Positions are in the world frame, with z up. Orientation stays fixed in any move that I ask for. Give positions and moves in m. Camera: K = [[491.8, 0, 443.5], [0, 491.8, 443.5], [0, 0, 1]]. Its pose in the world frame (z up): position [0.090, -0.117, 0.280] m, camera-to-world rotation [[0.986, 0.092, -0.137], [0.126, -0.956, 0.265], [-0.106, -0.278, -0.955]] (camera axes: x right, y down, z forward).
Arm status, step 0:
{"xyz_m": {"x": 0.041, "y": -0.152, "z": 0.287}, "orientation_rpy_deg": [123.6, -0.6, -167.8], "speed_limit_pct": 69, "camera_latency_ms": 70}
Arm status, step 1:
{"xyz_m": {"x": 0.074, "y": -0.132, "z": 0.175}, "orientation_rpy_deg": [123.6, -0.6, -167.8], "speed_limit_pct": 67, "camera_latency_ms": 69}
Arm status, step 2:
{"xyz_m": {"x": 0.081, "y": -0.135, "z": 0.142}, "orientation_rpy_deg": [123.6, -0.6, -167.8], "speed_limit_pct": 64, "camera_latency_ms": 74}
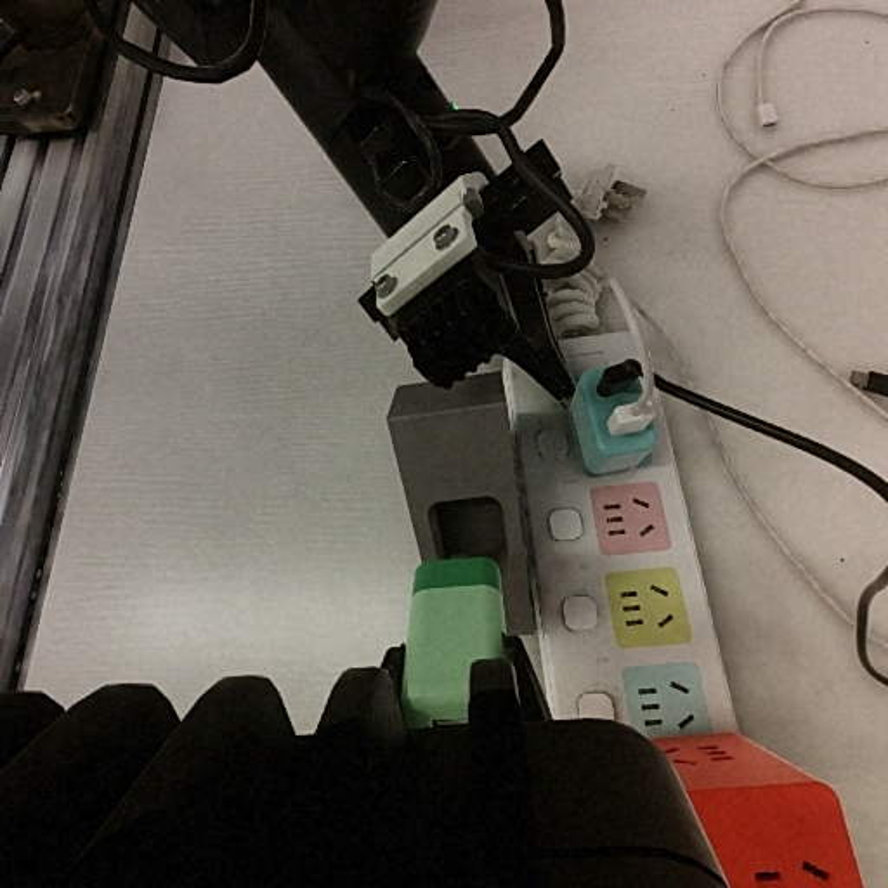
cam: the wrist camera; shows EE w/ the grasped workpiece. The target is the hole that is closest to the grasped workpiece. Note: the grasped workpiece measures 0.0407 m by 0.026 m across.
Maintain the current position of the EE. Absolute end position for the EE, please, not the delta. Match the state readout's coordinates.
{"x": 0.081, "y": -0.135, "z": 0.142}

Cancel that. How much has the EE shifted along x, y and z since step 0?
{"x": 0.040, "y": 0.017, "z": -0.145}
